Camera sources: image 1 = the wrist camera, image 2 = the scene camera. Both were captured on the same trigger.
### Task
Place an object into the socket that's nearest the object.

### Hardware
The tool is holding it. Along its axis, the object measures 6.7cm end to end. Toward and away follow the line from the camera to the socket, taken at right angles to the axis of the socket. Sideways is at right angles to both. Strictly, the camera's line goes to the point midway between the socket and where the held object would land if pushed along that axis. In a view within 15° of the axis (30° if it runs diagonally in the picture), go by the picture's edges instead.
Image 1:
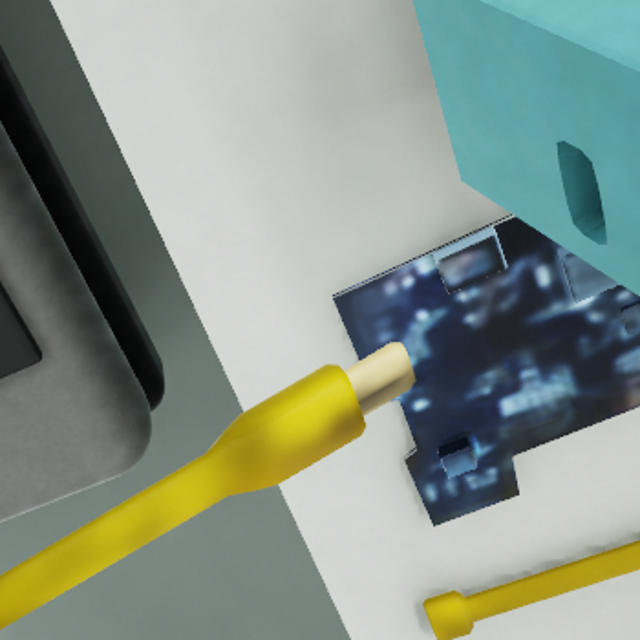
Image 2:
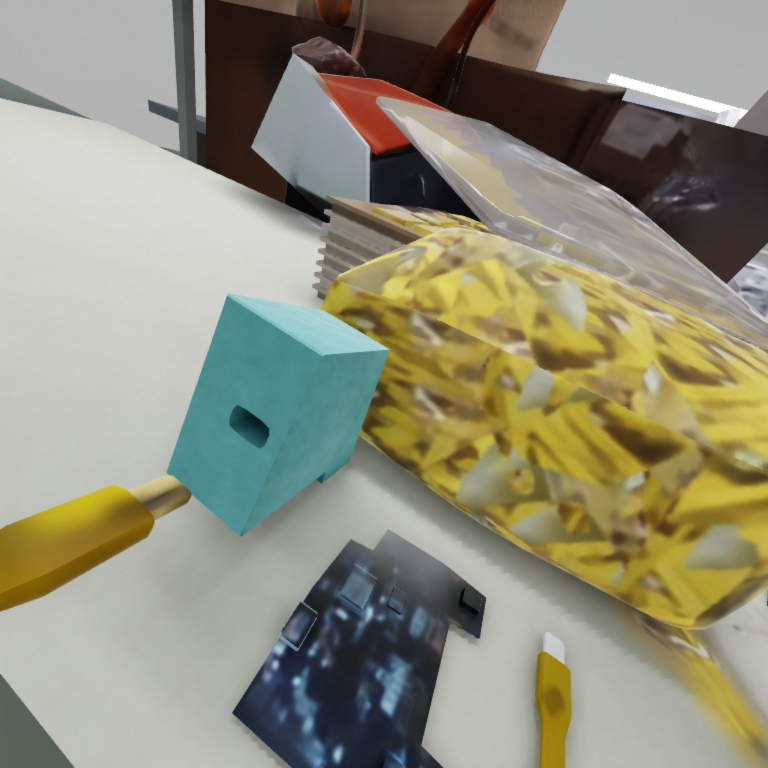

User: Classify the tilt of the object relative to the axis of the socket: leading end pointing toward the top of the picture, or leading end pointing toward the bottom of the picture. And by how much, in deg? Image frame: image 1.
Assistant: Down, 1.2°

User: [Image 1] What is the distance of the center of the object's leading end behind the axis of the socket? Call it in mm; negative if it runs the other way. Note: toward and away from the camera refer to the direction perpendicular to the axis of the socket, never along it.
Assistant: 5

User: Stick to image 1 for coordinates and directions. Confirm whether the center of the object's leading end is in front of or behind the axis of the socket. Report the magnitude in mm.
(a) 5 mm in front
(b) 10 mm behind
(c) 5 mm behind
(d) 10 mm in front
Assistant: c

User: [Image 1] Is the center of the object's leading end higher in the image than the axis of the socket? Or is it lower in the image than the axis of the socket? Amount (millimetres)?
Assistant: Lower, 5 mm

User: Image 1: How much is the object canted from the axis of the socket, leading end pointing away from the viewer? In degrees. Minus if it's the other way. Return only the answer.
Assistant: -0.9

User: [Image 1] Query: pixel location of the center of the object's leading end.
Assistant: (407, 362)

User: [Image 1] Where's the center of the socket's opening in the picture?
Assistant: (582, 193)

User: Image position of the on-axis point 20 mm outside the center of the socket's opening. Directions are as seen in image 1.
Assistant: (413, 298)

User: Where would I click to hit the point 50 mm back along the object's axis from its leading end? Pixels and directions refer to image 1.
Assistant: (17, 592)

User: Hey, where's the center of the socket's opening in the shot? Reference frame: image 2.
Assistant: (248, 426)

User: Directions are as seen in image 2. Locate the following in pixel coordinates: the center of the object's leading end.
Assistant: (180, 486)

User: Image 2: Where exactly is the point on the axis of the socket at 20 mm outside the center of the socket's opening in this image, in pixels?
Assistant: (167, 455)

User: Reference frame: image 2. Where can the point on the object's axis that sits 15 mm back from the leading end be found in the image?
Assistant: (64, 541)

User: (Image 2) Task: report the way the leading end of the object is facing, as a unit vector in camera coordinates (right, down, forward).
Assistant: [0.35, -0.15, 0.93]

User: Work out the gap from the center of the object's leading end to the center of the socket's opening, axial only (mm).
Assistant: 23 mm

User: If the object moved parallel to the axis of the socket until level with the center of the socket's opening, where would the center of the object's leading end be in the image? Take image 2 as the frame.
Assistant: (270, 445)

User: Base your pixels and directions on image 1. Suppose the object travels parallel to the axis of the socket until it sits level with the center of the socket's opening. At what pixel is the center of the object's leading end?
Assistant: (590, 248)
